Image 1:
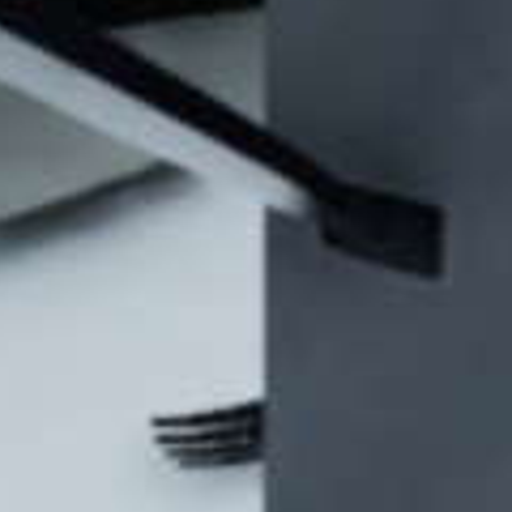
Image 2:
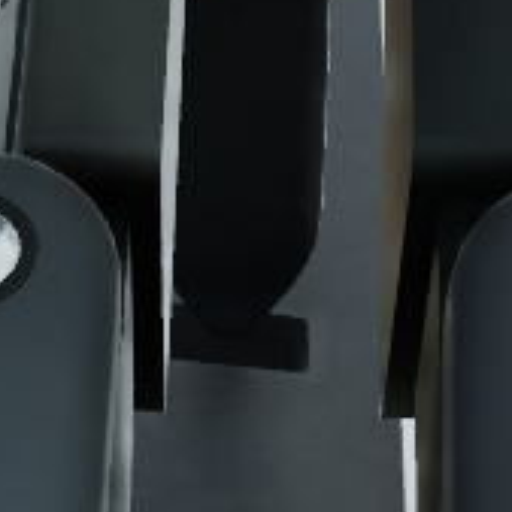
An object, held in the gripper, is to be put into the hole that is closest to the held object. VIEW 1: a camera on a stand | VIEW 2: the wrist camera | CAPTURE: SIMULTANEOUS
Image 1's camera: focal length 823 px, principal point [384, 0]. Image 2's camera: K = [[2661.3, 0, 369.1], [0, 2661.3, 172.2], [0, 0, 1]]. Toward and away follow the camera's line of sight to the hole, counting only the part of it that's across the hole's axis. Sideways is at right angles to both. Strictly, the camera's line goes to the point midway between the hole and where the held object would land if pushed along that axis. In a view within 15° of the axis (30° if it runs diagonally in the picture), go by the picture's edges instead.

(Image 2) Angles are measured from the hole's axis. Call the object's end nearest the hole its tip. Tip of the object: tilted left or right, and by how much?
Right by 2°

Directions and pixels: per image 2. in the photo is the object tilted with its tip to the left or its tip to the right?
right

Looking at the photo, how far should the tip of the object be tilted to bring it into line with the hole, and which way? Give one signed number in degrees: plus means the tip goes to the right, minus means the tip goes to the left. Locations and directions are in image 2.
-2°

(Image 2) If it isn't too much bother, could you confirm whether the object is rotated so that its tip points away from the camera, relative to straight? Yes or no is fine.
Yes
